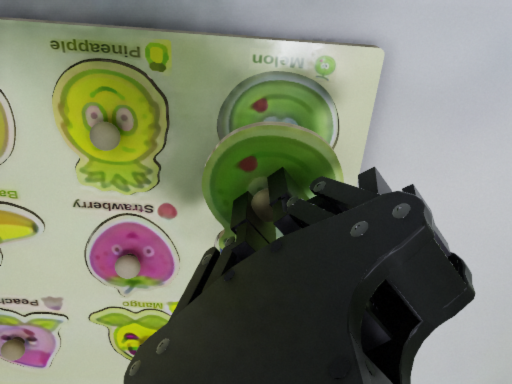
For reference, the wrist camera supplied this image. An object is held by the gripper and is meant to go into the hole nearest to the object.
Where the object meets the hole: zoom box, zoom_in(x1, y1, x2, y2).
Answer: zoom_in(100, 0, 410, 310)
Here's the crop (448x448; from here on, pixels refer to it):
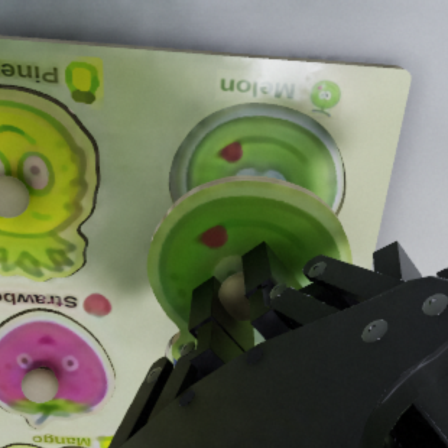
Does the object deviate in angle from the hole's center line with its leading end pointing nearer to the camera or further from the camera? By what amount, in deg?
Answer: 0.5° nearer
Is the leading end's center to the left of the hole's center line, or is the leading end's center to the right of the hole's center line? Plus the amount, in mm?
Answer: 5 mm left
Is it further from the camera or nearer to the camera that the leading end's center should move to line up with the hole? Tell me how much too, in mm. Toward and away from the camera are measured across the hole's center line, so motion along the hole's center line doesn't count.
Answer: 9 mm nearer
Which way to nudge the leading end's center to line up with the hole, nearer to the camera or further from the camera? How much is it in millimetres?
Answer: 9 mm nearer
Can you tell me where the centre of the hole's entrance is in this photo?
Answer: [256, 206]
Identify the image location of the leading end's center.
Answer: [249, 286]
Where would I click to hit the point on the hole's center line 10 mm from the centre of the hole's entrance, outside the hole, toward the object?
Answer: [258, 218]
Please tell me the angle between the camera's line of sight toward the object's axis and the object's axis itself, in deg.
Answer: 29.9
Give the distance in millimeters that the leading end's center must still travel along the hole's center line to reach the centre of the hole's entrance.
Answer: 35 mm
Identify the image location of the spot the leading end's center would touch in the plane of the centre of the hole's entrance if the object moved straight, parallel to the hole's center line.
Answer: [244, 233]
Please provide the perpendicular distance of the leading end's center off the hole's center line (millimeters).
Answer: 10
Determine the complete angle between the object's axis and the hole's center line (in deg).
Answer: 0.7
